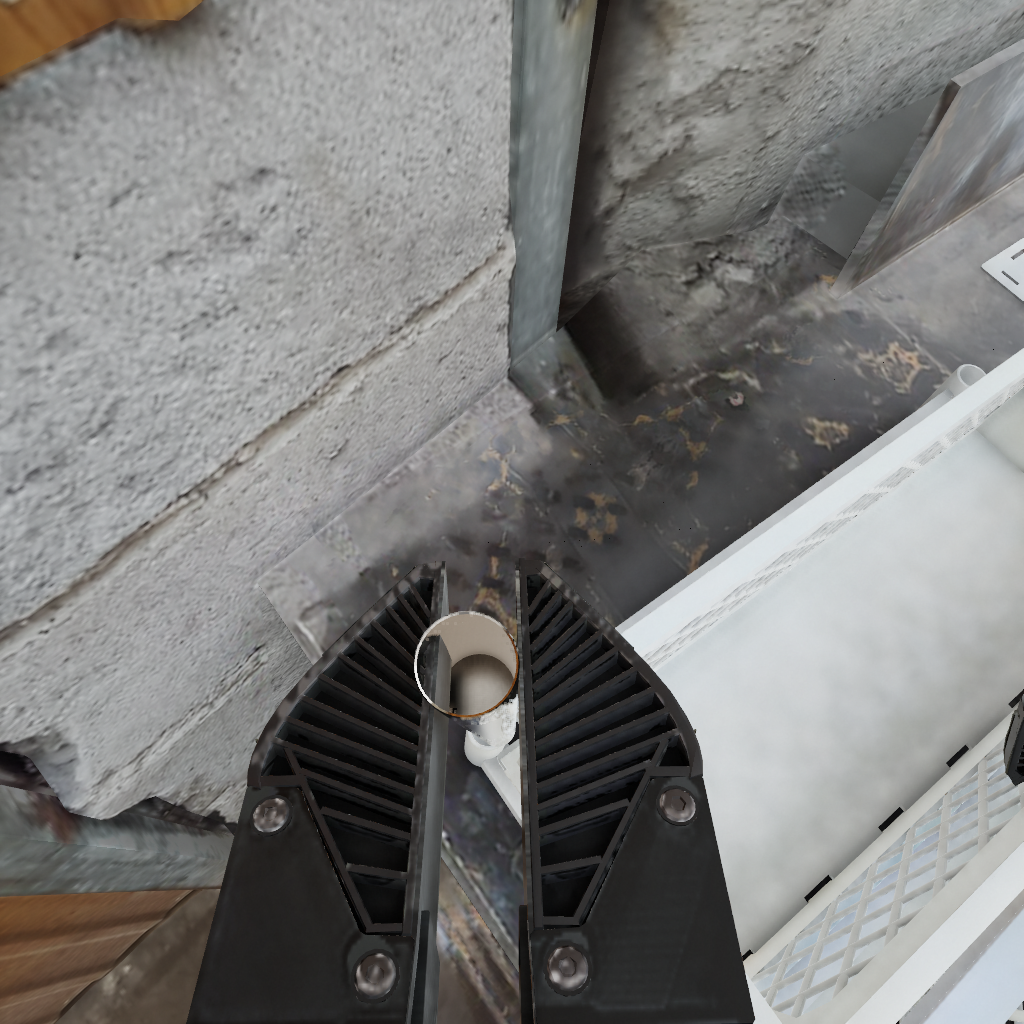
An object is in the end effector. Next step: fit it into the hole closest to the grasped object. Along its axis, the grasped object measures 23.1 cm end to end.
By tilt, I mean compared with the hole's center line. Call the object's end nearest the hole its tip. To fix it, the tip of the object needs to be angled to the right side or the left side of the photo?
It needs to be angled to the left side.

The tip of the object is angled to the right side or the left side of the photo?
It is angled to the right side.

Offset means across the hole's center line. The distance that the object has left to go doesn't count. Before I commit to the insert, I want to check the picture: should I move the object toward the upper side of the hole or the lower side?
Move it toward the upper side in the picture.

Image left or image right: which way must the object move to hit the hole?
Image left

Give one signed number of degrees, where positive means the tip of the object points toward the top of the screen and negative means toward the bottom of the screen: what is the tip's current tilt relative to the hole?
8

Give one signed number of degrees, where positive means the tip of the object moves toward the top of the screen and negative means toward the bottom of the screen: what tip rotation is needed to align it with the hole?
-8

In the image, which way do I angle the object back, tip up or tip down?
Tip down
